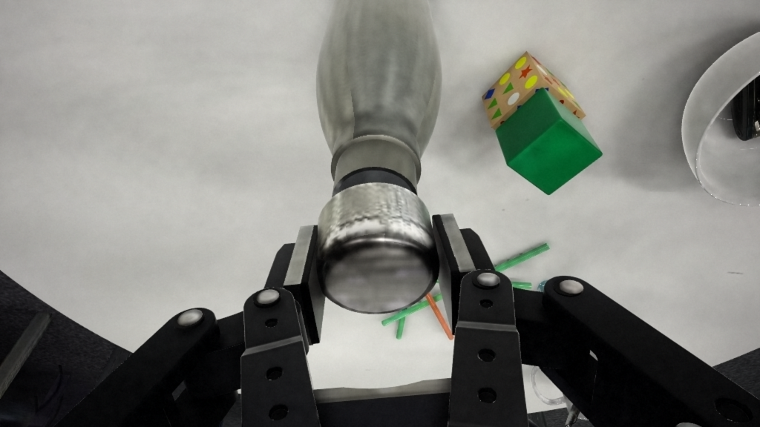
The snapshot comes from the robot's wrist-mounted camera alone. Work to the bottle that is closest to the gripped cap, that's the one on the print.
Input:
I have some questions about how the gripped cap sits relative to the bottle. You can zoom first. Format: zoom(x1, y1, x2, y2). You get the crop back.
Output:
zoom(290, 120, 480, 310)
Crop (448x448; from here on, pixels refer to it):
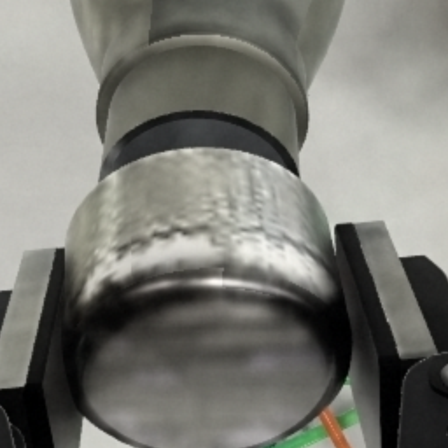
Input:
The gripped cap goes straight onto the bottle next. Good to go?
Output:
Not yet. Tilt the gripped cap's rear end 4 degrees to the left, pivoting on its leading end. Then push it straight on.
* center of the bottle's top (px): (199, 193)
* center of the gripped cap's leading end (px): (197, 244)
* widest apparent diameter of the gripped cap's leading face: 262 px
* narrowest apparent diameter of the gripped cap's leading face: 189 px
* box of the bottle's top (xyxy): [98, 111, 300, 265]
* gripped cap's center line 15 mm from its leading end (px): (203, 318)
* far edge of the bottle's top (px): (197, 266)
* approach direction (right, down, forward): [0.01, -0.67, 0.74]
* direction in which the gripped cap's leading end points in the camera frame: [-0.06, -0.67, 0.74]
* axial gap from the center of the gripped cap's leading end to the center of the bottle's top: 11.7 mm
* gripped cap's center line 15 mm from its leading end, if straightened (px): (195, 318)
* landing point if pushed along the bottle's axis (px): (199, 193)
